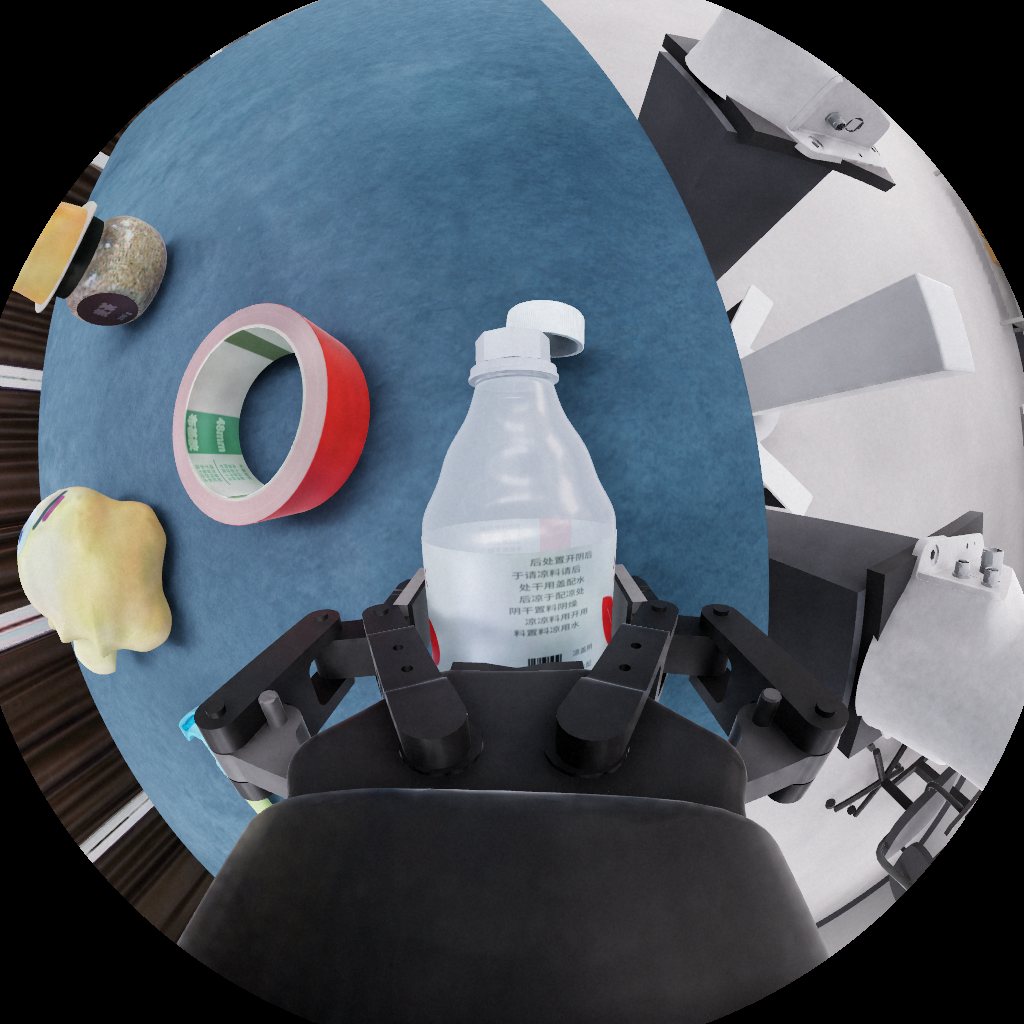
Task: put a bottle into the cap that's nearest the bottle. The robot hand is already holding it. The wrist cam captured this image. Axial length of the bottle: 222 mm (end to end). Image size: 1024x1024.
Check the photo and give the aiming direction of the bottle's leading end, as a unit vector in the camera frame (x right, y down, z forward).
[-0.03, -0.99, -0.11]
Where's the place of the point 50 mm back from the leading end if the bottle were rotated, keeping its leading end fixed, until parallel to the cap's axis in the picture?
(502, 476)
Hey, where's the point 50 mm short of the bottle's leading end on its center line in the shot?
(516, 476)
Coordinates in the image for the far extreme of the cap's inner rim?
(542, 355)
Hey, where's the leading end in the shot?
(512, 339)
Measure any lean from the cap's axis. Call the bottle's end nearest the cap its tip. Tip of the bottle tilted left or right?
Left
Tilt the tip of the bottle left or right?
Right
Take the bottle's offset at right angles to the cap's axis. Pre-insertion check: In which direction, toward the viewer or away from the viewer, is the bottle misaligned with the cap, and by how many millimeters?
Toward the viewer, 14.8 mm
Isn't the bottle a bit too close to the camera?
Yes
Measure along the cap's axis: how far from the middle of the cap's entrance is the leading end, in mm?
3.6 mm
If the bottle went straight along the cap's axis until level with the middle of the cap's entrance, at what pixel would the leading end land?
(513, 330)
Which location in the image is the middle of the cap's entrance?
(544, 345)
